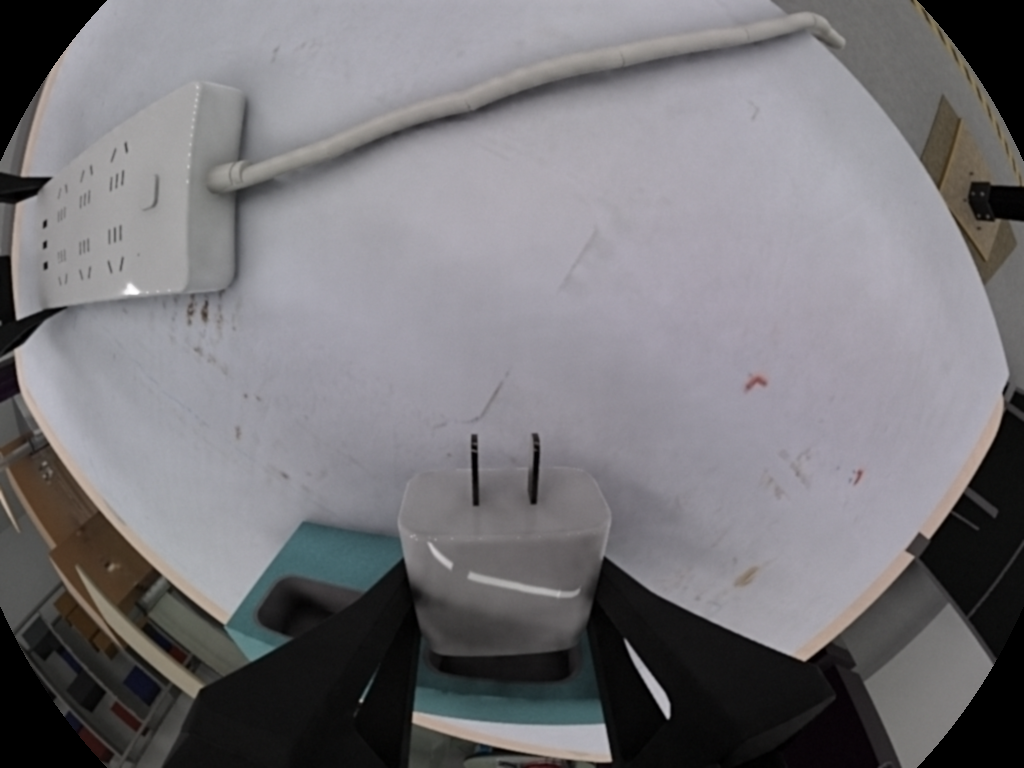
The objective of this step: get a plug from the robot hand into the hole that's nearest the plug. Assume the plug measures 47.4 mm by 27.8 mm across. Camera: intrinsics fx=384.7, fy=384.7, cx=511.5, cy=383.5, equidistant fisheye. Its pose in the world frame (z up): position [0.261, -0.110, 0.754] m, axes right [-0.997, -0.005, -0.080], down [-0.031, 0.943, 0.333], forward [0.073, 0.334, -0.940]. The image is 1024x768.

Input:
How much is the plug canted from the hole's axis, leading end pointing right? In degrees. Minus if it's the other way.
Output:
-1

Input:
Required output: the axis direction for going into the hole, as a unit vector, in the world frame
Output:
[0.00, 1.00, 0.00]

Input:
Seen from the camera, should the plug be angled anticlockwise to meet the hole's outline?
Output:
No

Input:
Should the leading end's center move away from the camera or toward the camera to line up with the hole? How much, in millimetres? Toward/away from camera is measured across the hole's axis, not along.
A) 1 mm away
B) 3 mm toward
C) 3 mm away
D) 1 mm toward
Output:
C

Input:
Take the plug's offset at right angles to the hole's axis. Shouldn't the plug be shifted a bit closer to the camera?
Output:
No

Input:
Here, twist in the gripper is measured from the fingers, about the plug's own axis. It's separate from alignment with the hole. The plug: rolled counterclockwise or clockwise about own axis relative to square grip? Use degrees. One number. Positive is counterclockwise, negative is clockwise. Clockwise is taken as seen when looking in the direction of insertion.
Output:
2

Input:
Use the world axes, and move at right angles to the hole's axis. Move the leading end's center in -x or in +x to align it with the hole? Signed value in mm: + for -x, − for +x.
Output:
0

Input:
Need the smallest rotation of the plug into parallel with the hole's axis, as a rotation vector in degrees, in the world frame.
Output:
[-1, 0, 1]

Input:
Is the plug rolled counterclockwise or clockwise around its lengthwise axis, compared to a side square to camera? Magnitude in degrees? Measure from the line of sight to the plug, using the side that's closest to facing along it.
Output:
counterclockwise, 4°
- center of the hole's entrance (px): (503, 644)
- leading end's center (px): (502, 621)
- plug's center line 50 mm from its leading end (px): (504, 492)
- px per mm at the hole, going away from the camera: 2.3
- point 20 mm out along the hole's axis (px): (503, 611)
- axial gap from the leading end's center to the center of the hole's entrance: 18 mm
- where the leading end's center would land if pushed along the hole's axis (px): (503, 649)
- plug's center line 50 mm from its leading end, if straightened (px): (500, 494)
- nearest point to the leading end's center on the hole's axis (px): (503, 614)
